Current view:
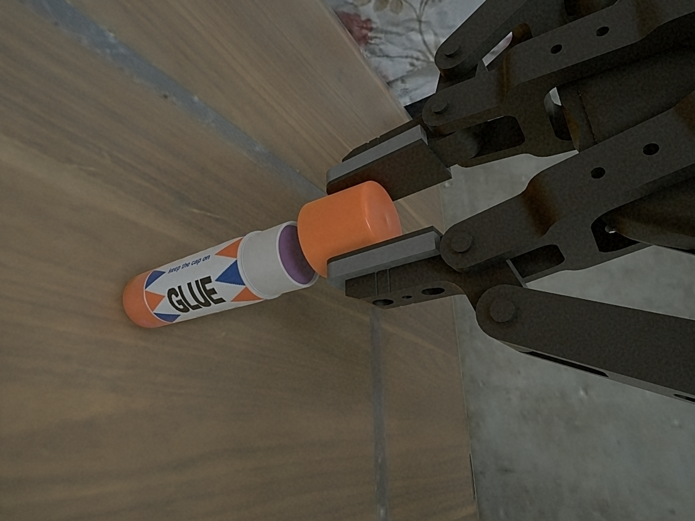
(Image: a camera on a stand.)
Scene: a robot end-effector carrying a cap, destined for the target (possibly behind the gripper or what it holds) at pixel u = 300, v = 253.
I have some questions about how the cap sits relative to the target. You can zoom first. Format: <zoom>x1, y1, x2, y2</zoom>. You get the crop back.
<zoom>250, 160, 420, 330</zoom>
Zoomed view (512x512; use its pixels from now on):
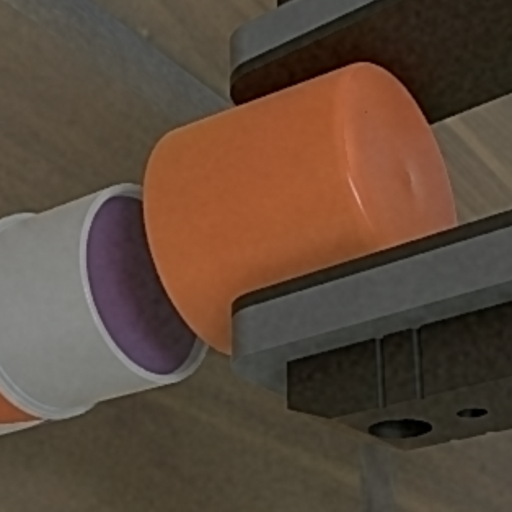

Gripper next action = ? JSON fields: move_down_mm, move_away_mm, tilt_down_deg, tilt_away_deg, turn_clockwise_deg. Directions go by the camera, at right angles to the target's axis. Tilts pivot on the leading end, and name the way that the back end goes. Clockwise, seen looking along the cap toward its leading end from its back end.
{"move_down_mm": 2.2, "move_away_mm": 1.2, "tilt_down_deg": 0, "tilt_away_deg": -2, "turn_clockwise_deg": 0}

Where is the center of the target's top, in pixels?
(152, 281)

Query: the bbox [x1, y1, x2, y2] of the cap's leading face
[142, 128, 281, 356]

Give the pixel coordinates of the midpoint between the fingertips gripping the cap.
(326, 210)

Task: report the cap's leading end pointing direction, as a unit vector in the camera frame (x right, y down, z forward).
[-0.84, 0.24, 0.48]

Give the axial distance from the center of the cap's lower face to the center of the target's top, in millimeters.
11.4 mm

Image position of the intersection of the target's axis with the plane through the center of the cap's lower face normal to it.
(227, 258)

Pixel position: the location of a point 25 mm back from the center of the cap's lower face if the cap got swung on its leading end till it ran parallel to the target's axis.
(406, 180)

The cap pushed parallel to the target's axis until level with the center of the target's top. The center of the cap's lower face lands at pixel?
(141, 266)
